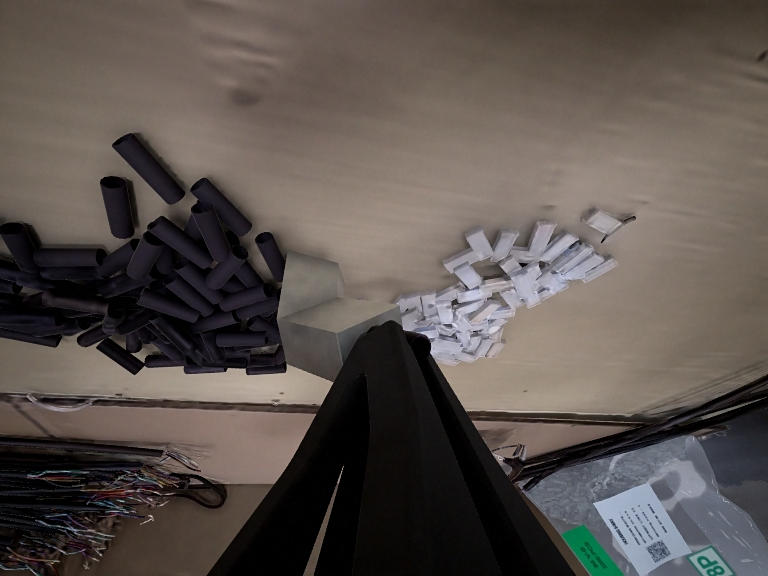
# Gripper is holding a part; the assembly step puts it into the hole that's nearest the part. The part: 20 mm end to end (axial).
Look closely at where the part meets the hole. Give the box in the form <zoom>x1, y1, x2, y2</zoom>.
<zoom>330, 260, 490, 420</zoom>
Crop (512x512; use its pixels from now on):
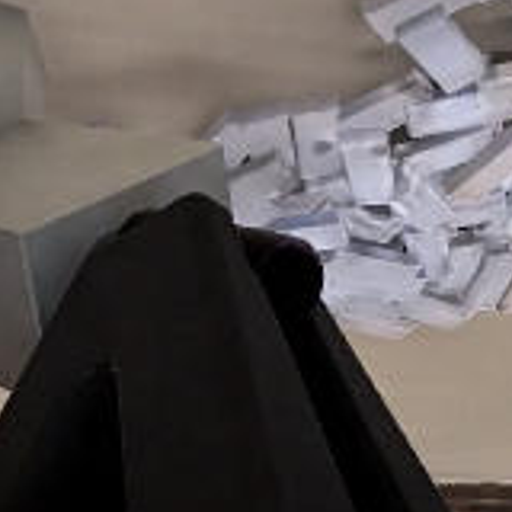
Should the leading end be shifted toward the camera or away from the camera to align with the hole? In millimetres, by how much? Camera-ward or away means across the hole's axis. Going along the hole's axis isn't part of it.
0.0 mm
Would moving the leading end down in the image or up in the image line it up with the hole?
Down
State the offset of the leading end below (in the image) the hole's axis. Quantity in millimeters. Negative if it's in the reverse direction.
-3.3
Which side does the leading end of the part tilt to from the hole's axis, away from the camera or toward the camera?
Away
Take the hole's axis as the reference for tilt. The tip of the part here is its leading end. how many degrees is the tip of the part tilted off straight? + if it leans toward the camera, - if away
-13°
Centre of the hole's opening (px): (116, 277)
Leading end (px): (147, 245)
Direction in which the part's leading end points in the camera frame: [-0.53, -0.01, 0.85]
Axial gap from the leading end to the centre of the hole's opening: 2.7 mm
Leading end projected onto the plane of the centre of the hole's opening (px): (125, 240)
